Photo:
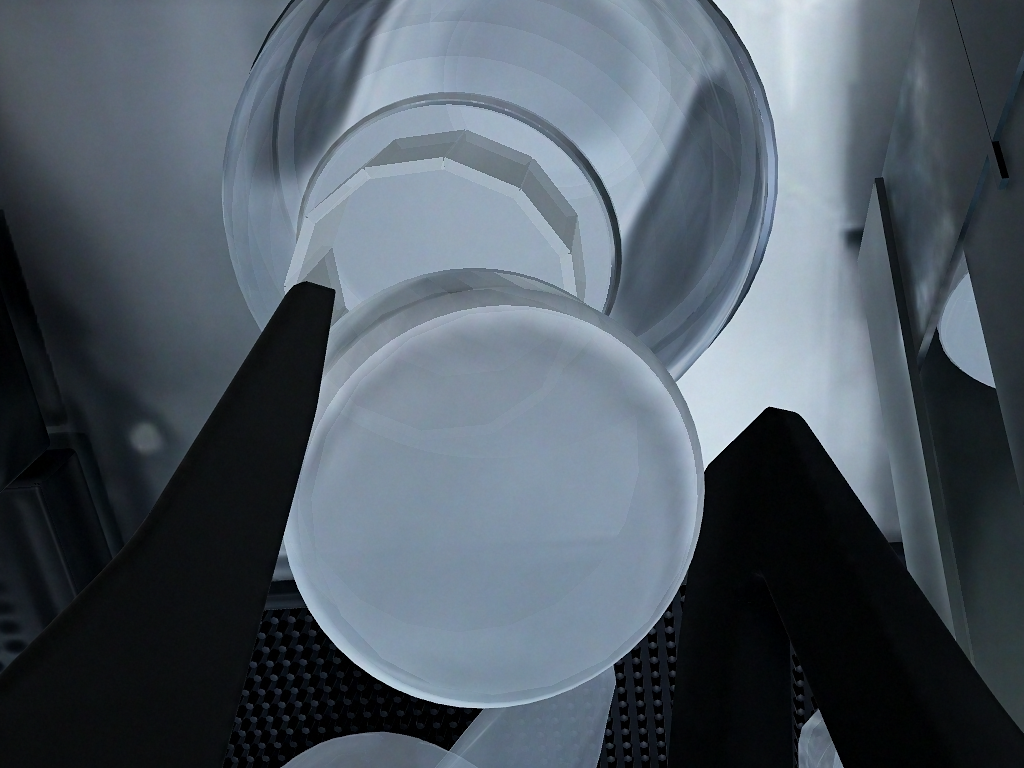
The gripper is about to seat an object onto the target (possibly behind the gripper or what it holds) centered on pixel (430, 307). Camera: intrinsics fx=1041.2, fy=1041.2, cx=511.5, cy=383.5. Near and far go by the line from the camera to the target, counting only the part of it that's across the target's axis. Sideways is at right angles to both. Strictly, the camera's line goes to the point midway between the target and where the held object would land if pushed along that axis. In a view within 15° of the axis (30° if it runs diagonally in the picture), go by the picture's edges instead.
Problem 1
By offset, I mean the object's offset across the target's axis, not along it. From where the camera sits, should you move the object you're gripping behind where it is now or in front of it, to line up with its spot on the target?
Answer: In front

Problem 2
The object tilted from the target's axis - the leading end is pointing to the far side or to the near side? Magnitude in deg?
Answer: far side, 22°

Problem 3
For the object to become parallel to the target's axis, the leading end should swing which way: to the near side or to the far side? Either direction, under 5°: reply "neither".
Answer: near side
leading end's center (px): [474, 463]
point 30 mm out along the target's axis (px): [376, 412]
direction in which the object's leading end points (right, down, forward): [-0.22, -0.14, 0.97]
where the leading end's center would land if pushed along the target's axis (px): [494, 393]
